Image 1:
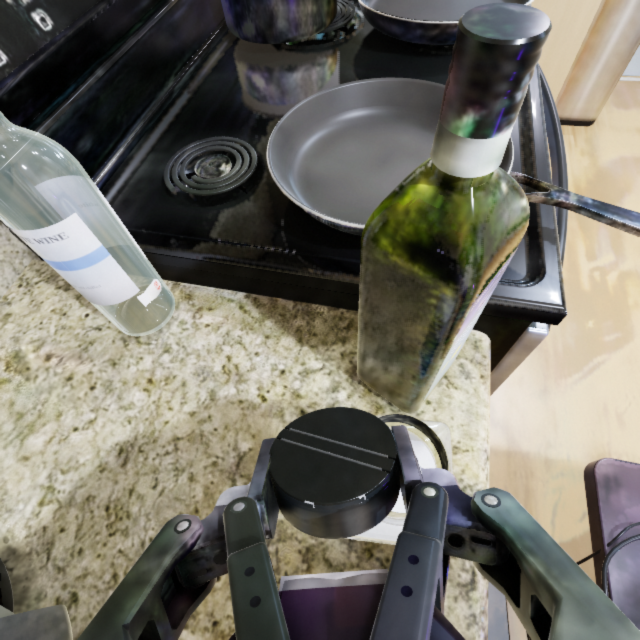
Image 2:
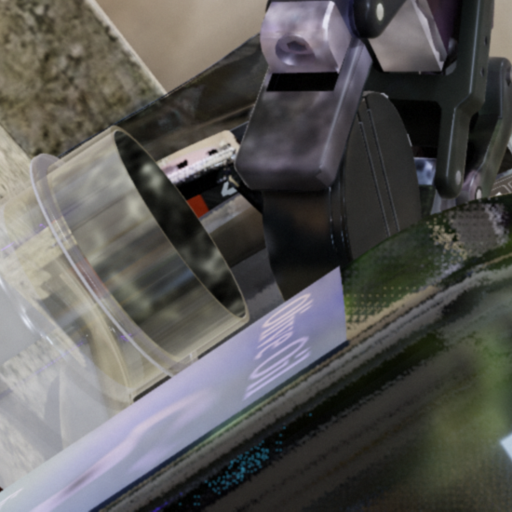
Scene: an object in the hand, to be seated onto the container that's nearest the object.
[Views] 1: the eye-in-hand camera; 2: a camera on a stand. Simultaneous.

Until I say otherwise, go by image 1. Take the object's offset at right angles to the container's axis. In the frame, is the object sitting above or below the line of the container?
Below

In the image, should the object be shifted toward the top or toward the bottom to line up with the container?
Toward the top

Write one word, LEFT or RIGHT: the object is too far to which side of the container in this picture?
LEFT

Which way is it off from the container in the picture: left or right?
Left

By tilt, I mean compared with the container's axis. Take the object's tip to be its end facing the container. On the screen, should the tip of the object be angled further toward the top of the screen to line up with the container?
Yes

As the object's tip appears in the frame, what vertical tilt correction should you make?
Tip tilted up

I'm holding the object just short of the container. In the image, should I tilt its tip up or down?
Up

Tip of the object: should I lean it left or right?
Left.

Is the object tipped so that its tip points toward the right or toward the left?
Its tip points toward the right.
